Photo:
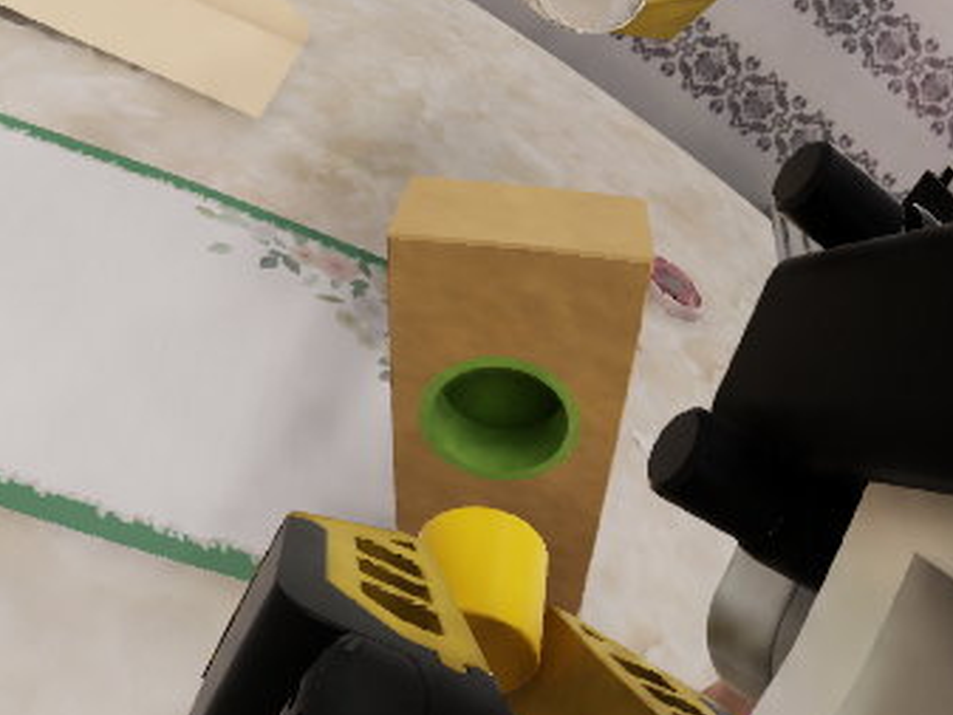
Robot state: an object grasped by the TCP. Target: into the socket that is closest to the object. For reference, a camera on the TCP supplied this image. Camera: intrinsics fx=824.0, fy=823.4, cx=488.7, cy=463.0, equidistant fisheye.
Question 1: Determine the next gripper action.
Tilt the object's tail end 3.7° to the far side, pivoting on its leading end. Move the object 0.003 m to the near side. Then slide it straight in.
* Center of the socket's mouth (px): (498, 422)
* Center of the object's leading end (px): (481, 554)
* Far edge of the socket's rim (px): (492, 471)
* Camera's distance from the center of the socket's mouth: 18.1 cm
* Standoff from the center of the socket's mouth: 0.036 m
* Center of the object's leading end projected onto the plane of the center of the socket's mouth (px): (498, 432)
